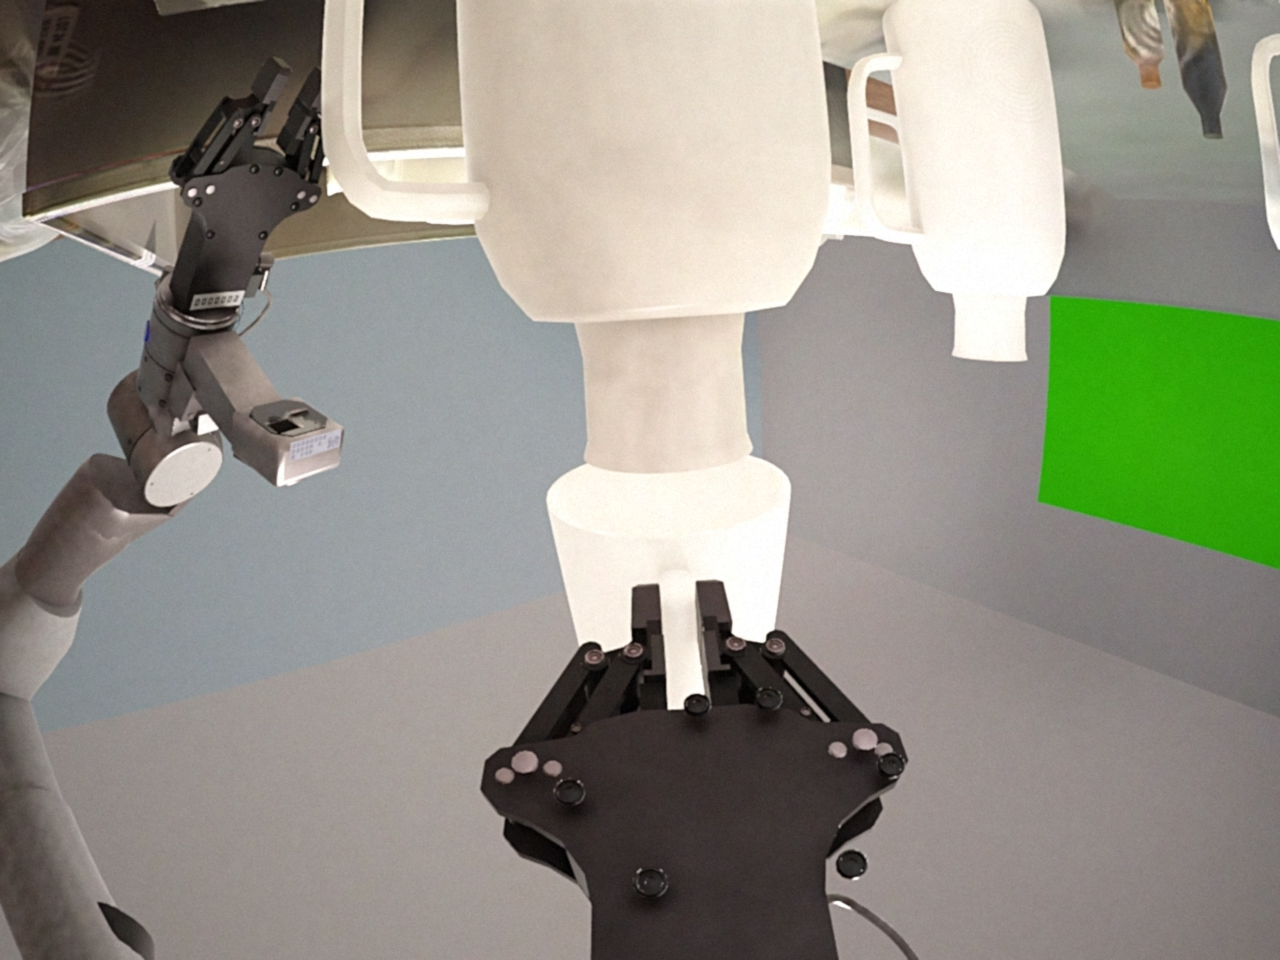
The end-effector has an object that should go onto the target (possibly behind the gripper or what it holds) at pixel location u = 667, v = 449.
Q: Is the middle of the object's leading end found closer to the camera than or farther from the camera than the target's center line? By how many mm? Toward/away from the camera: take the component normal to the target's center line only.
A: Farther, 0.5 mm

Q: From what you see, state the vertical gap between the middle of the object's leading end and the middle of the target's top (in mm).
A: 13.7 mm

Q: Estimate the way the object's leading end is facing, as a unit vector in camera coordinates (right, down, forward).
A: [-0.07, -0.93, -0.35]

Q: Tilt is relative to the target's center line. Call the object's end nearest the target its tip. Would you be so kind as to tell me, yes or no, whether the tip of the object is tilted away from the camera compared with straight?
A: No

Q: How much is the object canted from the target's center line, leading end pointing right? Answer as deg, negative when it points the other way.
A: 0.3

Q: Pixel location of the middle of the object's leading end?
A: [668, 485]

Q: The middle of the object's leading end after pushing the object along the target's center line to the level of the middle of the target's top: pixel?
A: [665, 449]

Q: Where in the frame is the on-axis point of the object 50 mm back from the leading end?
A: [674, 599]
